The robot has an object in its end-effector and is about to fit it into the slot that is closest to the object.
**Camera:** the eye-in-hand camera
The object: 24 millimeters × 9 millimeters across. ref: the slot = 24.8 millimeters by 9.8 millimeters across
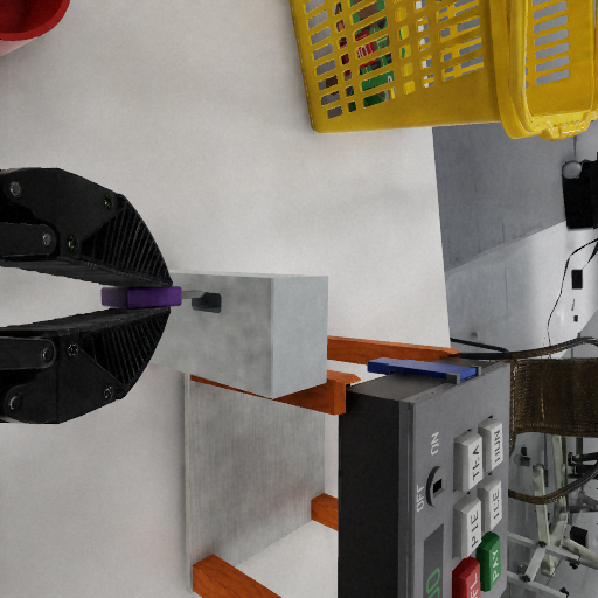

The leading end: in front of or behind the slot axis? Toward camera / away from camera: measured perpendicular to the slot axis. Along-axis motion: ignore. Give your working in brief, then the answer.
Leading end at (200, 293), slot at (205, 301)
Gap along the axis ≈ 4.9 mm
Pushed straight in, it lands at (208, 292)
Its miss has a component of 3.5 px toward the viewer
Scale that way ≈ 1.21 px/mm
Offset = 3.5 / 1.21 = 2.9 mm
Answer: In front

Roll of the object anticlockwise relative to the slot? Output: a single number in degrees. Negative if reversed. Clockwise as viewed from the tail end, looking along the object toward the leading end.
+1

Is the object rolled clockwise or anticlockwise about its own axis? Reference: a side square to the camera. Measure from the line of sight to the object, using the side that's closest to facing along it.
Clockwise

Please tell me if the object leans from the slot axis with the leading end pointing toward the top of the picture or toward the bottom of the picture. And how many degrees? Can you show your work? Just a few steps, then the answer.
Leading end at (200, 293)
30 mm back along its center line: (145, 296)
If it were straight, that would be at (145, 296)
The difference has a component of 0.1 px toward the top of the picture
At about 2.24 px/mm, that's 0.1 / 2.24 = 0.0 mm
Its tail end leans asin(0.0 / 30) = 0° that way
Answer: 0 deg

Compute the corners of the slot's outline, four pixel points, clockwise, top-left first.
(191, 290), (221, 293), (221, 313), (191, 309)

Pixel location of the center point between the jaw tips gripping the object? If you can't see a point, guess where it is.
(141, 296)

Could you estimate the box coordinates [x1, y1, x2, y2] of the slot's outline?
[191, 290, 221, 313]

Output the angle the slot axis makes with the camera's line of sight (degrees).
53 deg

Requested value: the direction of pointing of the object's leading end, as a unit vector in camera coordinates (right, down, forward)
[0.67, -0.05, 0.74]
